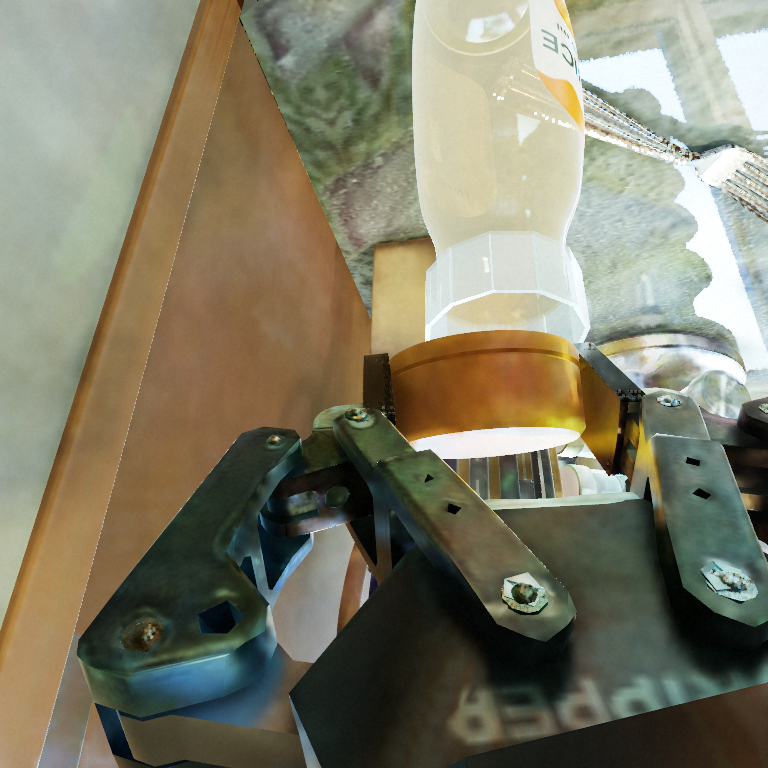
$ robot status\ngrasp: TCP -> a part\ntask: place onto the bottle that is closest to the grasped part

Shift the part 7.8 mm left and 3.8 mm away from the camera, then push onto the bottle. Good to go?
No. That move goes the wrong way. Swing the part's rear end 13° towards the camera, pivoting on its leading end. Move the part 7.8 mm right and 3.8 mm away from the camera. Then slide it straight on.
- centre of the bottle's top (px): (504, 339)
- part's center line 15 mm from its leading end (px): (483, 414)
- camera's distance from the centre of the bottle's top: 17.2 cm
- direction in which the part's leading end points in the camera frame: [-0.05, -0.96, 0.28]
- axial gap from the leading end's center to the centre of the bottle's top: 9.7 mm
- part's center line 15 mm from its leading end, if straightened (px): (480, 410)
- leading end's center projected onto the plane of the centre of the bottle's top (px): (476, 334)
